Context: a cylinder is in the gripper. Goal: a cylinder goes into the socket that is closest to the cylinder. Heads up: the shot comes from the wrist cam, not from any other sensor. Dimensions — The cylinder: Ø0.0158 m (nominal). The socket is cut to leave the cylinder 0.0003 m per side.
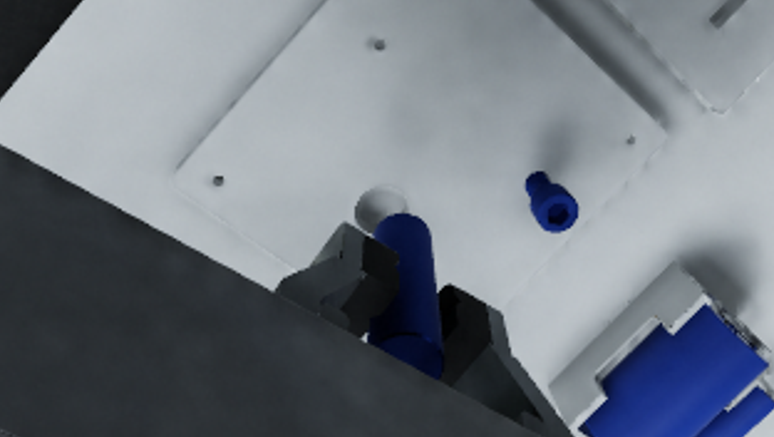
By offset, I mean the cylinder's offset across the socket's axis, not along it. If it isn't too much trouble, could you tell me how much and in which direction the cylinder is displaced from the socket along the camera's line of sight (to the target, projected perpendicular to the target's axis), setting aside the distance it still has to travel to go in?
4 mm toward the camera
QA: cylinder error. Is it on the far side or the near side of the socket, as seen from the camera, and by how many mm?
Near side, 4 mm
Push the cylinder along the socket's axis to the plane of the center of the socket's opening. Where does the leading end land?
[391, 196]
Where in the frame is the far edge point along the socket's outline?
[387, 235]
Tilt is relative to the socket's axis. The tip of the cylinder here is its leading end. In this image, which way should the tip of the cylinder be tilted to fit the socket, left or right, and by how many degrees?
Left, 7 degrees
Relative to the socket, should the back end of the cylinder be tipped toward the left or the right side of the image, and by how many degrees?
Toward the right side, 7 degrees
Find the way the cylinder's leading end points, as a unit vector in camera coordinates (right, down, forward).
[-0.05, -0.30, 0.95]
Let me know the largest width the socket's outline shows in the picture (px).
55
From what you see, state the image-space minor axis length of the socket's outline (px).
48
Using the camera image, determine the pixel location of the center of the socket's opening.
[382, 211]
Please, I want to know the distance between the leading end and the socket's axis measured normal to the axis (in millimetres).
6
